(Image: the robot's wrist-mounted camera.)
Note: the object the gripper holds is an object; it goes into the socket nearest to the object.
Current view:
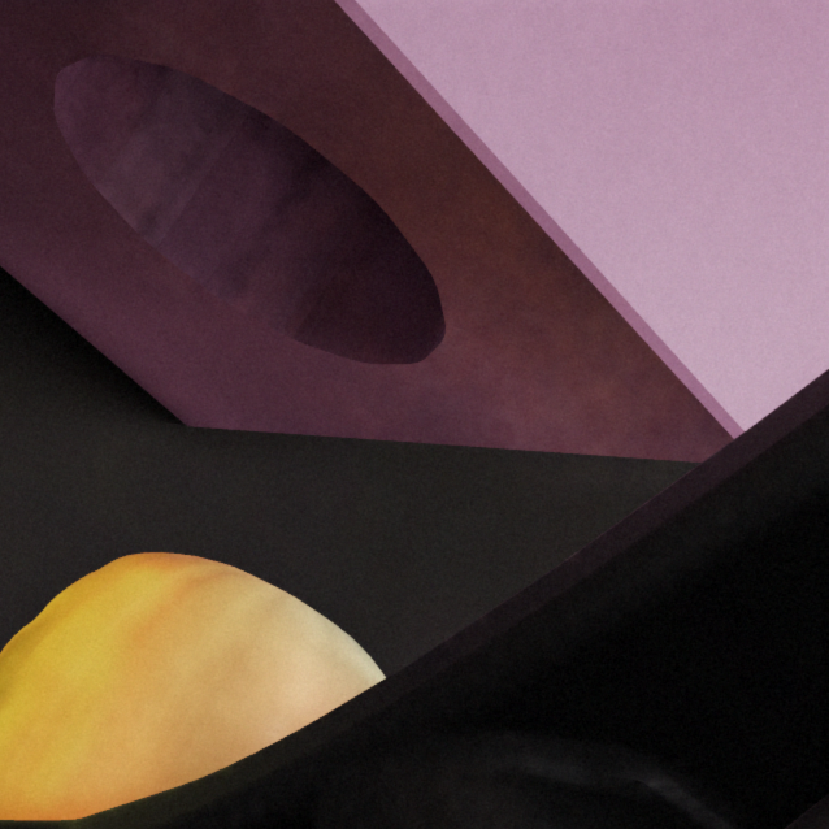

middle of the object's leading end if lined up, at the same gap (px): [78, 469]
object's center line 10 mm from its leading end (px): [224, 707]
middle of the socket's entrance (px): [244, 222]
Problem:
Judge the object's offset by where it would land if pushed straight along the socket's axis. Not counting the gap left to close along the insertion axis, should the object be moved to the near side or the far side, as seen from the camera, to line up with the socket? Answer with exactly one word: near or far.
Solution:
far
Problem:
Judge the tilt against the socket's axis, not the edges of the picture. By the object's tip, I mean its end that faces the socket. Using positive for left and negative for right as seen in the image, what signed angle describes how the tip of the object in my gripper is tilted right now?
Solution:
3.0°
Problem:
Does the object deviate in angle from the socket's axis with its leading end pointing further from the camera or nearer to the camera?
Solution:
nearer
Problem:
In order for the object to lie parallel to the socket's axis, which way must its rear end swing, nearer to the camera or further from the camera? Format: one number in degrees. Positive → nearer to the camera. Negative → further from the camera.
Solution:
3.0
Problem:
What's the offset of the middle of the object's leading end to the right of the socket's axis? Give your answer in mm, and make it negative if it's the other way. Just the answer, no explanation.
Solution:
19
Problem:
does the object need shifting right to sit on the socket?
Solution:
no
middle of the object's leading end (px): [289, 594]
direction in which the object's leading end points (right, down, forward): [0.50, -0.86, 0.07]
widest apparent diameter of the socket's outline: 467 px
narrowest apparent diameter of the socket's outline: 176 px
